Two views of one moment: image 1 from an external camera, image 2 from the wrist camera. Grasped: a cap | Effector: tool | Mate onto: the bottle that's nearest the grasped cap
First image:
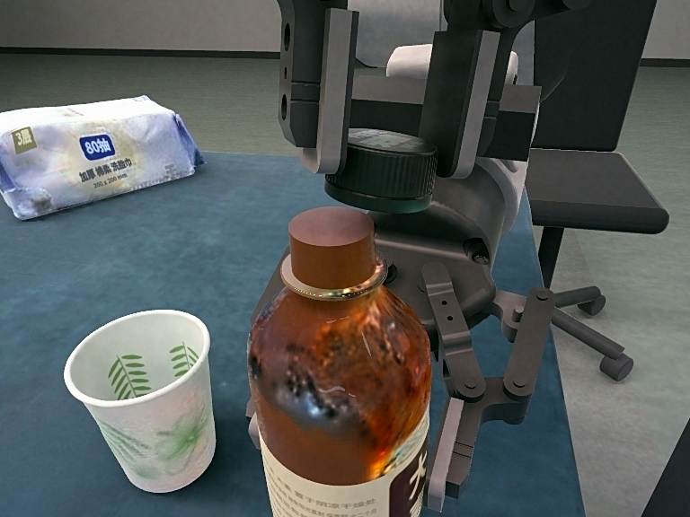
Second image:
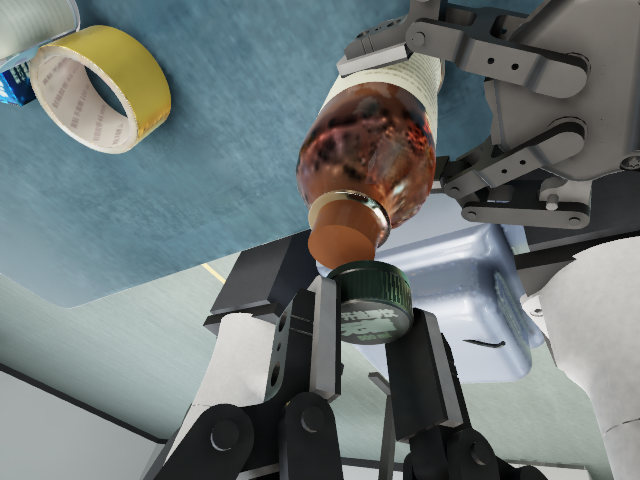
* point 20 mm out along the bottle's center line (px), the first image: [329, 159]
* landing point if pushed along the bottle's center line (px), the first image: [376, 220]
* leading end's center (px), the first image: [377, 194]
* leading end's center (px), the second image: [365, 286]
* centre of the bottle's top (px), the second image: [340, 250]
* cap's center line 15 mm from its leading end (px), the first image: [385, 142]
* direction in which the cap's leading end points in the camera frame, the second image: [0.06, -0.73, 0.68]

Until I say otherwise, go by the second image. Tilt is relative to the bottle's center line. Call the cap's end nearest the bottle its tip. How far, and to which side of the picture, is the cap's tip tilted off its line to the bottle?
10° to the left

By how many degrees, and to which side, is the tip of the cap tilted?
10° to the left
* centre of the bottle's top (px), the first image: [331, 224]
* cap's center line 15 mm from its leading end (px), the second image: [367, 323]

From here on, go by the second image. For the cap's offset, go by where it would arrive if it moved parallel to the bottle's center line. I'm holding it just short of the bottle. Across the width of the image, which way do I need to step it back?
To the left.

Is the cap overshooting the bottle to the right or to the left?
right
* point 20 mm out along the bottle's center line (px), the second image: [329, 294]
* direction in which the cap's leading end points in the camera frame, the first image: [-0.12, 0.90, 0.41]

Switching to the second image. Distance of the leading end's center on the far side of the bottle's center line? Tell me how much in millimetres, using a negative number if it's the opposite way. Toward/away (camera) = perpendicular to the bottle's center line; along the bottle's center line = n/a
6.8

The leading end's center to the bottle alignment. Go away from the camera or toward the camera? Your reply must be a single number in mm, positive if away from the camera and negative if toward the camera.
-6.8
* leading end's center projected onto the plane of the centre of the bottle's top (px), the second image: [369, 269]

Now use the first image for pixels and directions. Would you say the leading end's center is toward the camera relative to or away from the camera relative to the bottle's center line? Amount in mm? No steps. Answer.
away, 2.3 mm

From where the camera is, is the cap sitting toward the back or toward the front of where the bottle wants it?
back
